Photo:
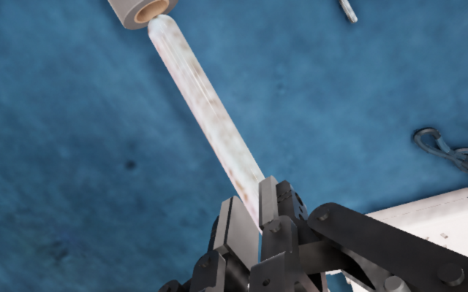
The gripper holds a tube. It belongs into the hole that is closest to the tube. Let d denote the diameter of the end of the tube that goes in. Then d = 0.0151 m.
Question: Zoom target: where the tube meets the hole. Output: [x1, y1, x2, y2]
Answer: [100, 0, 230, 130]
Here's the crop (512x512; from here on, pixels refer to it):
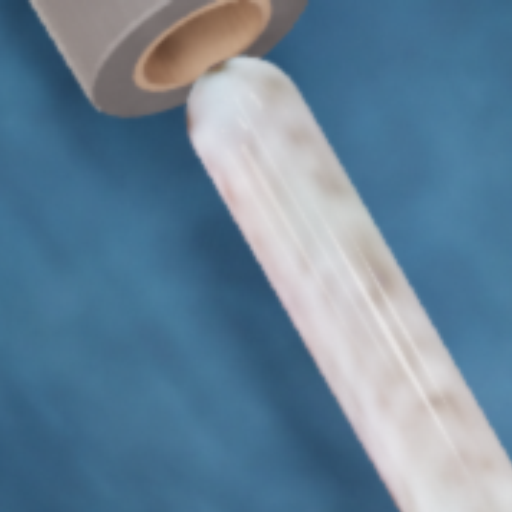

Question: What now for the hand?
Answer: Swing the tube's rear end 4 deg away from the camera, pivoting on its leading end. Shift the tube 2.8 mm toward the camera. Then guide it straight in.
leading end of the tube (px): (218, 69)
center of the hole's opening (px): (203, 44)
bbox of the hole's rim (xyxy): [142, 1, 262, 85]
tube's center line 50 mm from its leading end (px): (408, 404)
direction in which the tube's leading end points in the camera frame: [-0.49, -0.87, 0.06]
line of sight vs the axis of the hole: 69 deg
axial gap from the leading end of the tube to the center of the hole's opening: 2.6 mm
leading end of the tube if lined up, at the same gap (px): (214, 61)
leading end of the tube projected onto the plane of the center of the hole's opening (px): (207, 51)
